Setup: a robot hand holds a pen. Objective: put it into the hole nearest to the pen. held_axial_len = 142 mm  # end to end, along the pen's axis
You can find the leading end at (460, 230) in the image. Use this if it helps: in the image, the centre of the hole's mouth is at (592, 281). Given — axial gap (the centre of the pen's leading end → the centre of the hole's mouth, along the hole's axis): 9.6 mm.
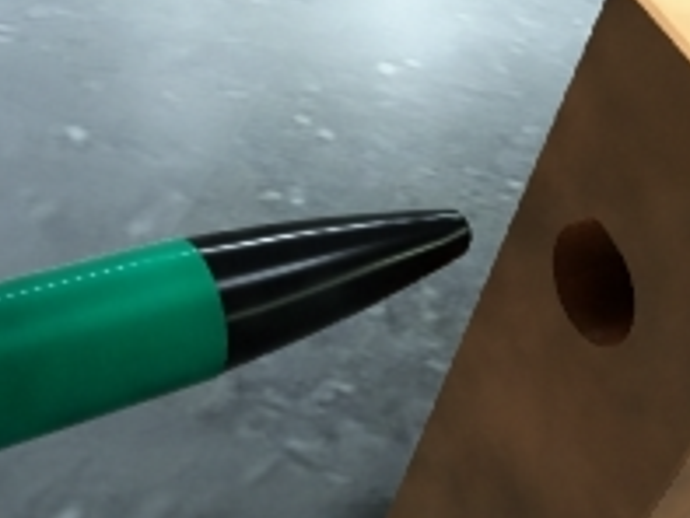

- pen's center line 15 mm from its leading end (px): (289, 280)
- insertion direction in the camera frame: [0.77, -0.20, 0.61]
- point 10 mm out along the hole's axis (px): (492, 315)
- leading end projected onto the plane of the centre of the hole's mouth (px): (556, 203)
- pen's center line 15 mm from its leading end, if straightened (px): (285, 280)

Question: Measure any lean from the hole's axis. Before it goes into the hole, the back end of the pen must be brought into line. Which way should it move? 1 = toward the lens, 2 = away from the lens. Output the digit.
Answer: 2

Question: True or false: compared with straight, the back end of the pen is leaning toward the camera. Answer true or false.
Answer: true

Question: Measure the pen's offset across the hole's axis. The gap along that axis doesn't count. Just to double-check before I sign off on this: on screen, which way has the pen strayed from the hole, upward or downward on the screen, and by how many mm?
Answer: Upward, 7.0 mm

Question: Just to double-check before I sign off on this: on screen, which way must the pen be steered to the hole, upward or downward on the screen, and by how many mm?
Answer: Downward, 7.0 mm

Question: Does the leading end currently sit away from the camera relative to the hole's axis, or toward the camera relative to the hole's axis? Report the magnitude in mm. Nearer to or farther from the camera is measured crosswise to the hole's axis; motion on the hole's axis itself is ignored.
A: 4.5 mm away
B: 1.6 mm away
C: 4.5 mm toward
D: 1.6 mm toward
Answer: B

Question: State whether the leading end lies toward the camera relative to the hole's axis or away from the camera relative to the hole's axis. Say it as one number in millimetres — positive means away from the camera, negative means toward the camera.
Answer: 1.6
